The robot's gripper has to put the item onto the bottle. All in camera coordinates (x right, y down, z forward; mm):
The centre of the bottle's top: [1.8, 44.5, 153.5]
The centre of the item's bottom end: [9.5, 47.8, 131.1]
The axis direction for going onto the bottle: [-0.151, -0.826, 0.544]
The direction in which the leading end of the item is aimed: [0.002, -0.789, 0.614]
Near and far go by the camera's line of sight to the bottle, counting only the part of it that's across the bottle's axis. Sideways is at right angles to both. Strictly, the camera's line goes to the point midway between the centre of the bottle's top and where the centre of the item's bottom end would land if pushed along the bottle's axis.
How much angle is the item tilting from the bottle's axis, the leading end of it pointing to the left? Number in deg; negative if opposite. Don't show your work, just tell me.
-8
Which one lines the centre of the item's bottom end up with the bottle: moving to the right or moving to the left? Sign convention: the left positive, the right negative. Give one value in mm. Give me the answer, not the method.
+6.7
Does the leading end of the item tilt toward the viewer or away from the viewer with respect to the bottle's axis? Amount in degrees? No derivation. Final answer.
Away, 5°
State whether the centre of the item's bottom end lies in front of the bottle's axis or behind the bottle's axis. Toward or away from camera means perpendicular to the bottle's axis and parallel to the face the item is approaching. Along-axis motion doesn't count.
In front
